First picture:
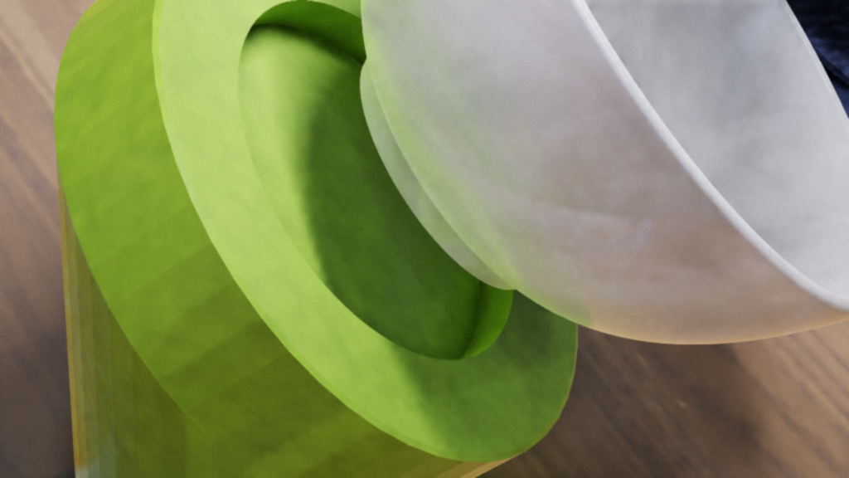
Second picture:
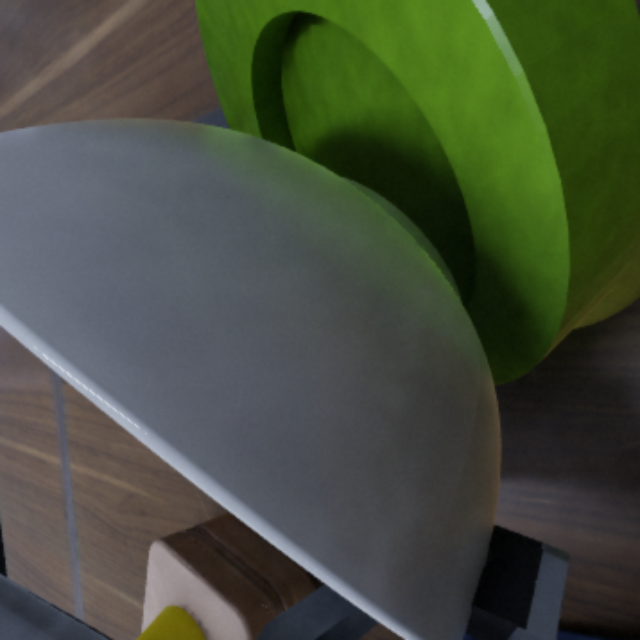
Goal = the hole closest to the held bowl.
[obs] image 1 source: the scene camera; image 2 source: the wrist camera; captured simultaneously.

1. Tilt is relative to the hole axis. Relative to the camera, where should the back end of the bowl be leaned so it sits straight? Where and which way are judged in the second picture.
Away from the camera

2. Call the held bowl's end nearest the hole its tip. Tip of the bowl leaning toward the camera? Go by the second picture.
No

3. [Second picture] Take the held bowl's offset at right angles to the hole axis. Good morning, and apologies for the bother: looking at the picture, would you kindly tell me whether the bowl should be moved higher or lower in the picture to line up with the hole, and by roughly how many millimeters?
Higher, by 17.4 mm

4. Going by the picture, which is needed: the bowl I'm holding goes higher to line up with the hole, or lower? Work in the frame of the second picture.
higher

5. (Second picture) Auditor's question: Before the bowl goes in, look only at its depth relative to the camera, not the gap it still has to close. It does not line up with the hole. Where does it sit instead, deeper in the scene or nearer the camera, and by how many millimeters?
Deeper in the scene, 3.0 mm

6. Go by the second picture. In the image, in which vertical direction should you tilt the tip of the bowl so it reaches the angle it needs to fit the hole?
Down
